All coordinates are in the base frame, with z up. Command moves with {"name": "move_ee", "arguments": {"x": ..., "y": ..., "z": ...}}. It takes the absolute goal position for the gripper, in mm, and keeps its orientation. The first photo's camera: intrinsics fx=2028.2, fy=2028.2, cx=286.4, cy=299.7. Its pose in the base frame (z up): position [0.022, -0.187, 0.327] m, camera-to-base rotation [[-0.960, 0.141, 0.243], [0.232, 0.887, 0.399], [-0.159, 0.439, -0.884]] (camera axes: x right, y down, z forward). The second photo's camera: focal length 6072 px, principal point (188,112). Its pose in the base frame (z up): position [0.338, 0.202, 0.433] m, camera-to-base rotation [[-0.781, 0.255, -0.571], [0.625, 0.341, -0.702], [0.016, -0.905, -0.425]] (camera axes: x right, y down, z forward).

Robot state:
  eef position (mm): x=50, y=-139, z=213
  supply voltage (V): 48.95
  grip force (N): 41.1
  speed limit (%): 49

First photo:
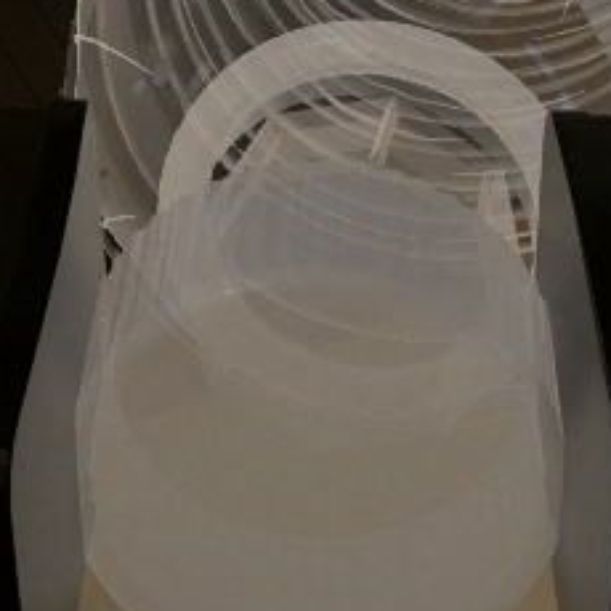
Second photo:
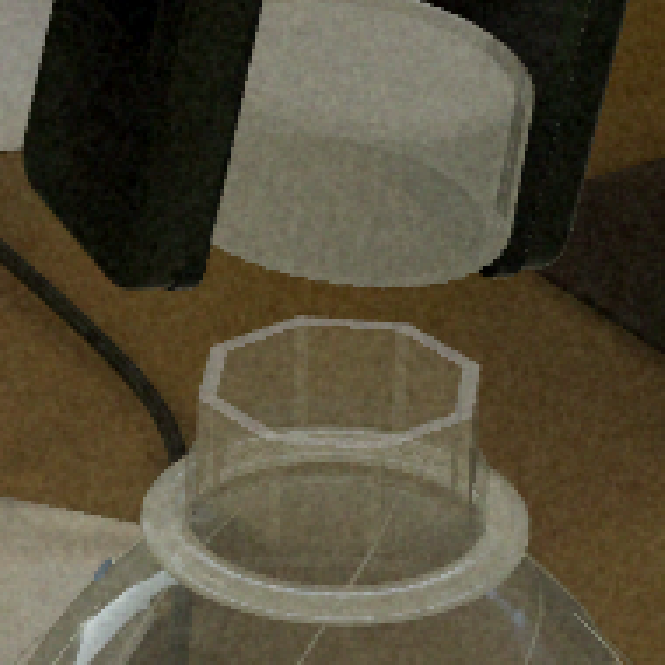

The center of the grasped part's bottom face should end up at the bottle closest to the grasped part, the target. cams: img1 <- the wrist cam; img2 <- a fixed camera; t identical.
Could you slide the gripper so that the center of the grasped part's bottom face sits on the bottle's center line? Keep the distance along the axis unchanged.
{"name": "move_ee", "arguments": {"x": 51, "y": -136, "z": 213}}

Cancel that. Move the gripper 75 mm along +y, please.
{"name": "move_ee", "arguments": {"x": 50, "y": -64, "z": 213}}
